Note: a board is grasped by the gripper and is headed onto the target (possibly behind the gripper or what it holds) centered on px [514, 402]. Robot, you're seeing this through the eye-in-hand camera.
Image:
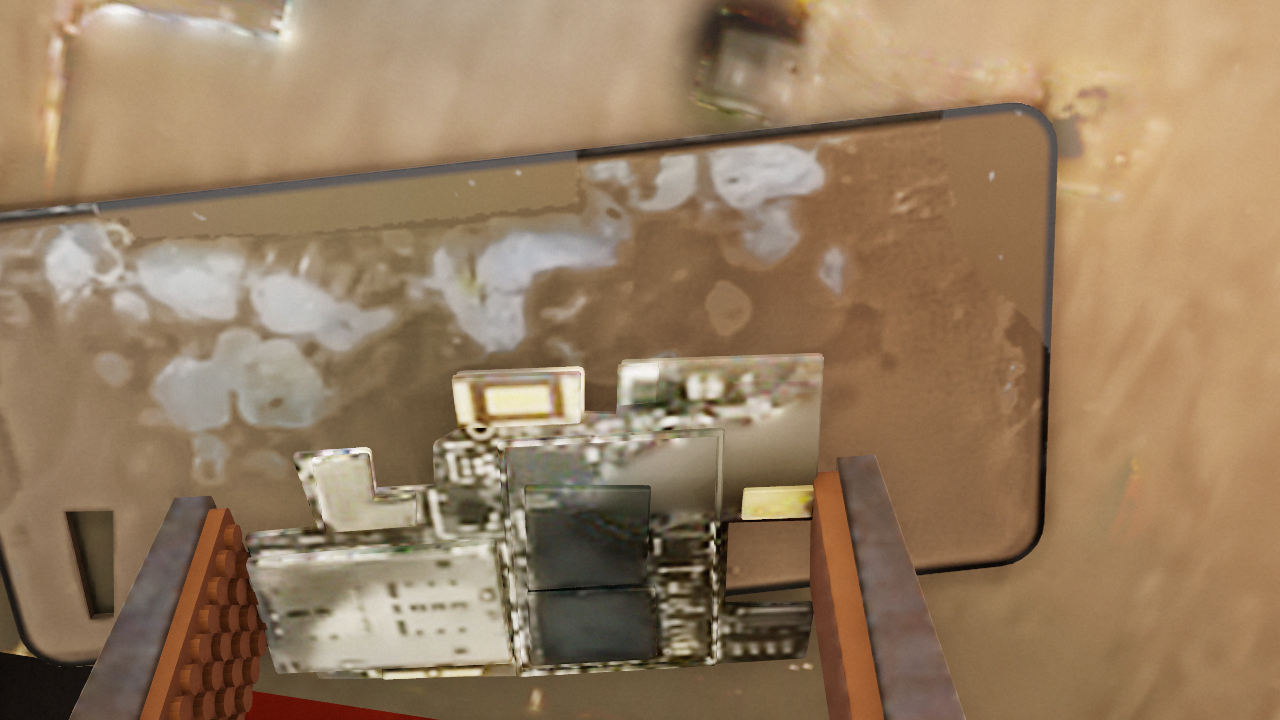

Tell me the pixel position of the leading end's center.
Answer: [530, 528]
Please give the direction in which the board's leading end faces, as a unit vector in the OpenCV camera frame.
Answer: [-0.01, -0.59, 0.81]
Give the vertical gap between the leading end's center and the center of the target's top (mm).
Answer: 41.5
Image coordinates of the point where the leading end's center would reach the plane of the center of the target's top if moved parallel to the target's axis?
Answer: [540, 407]
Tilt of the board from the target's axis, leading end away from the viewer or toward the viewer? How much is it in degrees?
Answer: 17.9 degrees toward
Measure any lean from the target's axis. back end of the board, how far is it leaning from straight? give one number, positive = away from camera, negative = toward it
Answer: +17.9°
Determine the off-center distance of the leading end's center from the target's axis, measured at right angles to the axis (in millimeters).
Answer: 3.9
